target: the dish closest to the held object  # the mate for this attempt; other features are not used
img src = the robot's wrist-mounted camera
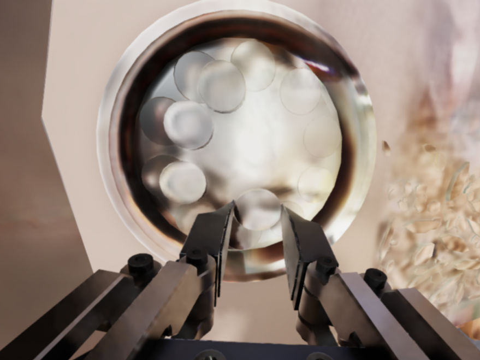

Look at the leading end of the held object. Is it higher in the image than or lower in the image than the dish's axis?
lower

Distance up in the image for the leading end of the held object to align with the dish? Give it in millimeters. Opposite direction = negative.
22.9

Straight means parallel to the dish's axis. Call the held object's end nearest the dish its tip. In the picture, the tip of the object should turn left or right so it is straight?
left

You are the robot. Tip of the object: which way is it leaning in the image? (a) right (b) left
a

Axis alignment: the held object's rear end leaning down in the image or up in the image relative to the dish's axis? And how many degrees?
down, 13°

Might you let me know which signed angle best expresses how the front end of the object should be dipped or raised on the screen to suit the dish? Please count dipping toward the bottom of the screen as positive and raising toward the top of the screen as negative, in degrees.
+13°

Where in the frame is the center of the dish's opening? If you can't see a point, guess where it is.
(252,161)

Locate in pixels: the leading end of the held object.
(257,209)

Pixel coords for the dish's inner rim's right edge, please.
(368,157)

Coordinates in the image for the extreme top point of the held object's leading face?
(257,187)

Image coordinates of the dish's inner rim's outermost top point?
(249,9)

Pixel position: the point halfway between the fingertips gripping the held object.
(257,206)

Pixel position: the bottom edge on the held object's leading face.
(258,229)

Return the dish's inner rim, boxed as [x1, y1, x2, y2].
[110, 11, 368, 274]

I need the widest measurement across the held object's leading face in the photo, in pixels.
48 px

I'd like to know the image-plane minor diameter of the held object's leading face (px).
41 px

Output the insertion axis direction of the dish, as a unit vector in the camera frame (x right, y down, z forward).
[-0.23, -0.30, 0.93]

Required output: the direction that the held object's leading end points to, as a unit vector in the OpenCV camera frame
[-0.05, -0.52, 0.85]

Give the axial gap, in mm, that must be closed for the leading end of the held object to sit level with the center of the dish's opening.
Hard to tell when looking along the axis: probably 4 to 19 mm. A look from the side would help.

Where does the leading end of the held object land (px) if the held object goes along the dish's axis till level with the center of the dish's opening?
(253,202)
